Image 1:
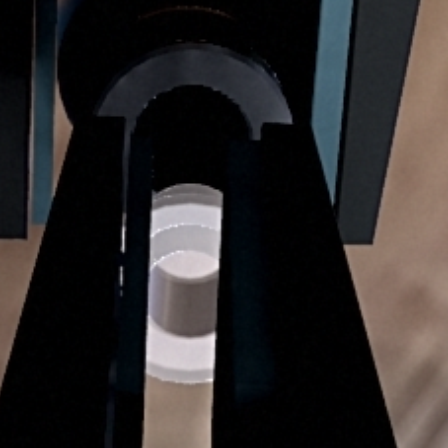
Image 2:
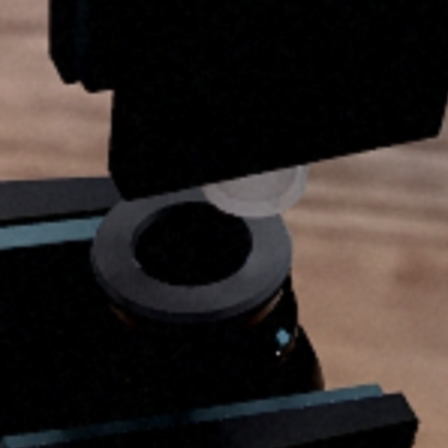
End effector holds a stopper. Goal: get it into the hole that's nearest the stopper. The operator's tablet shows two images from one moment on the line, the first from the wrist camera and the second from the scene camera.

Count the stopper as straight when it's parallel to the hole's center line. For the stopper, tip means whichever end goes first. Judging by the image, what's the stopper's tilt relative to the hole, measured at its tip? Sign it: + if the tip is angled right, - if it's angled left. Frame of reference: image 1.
3°
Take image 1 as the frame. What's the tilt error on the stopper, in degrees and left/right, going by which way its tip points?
3° right
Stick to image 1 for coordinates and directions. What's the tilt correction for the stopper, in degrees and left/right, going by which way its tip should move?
3° left
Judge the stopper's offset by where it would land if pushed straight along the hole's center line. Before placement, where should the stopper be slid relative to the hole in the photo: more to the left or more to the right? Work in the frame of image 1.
It should be slid more to the right.
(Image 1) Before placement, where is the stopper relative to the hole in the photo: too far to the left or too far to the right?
It's too far to the left.
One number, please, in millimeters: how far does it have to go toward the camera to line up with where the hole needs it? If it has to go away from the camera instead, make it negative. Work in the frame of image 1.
+6 mm
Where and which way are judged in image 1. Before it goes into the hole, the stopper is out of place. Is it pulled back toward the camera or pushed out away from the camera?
Pushed out
